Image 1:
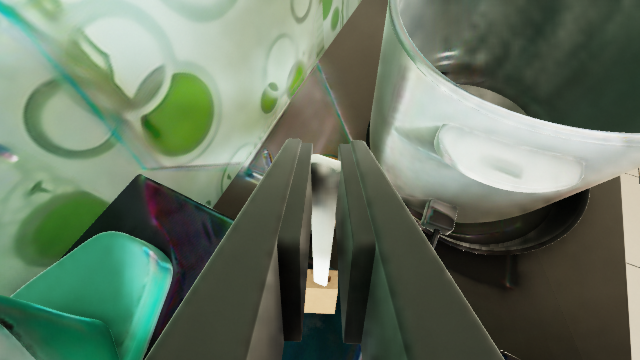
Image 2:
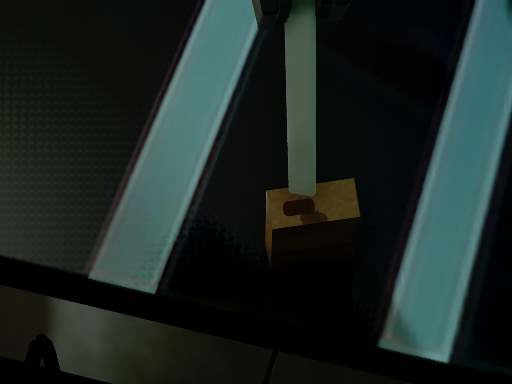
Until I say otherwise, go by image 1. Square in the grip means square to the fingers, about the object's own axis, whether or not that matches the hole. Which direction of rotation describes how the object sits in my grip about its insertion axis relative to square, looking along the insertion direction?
Clockwise
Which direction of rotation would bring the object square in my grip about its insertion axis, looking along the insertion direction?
Counterclockwise
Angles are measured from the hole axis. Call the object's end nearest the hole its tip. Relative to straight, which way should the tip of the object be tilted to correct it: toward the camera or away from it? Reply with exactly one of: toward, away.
toward
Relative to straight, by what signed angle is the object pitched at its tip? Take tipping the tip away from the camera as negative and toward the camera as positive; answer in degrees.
-15°
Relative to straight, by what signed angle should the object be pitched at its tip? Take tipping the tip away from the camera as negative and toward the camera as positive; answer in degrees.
+15°
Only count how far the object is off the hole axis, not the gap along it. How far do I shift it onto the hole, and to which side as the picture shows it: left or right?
1.4 mm to the right
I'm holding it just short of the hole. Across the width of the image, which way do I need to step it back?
To the right.
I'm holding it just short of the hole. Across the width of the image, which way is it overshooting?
To the left.
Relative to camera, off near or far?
Near
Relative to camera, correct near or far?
Far
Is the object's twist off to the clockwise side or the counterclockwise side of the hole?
clockwise
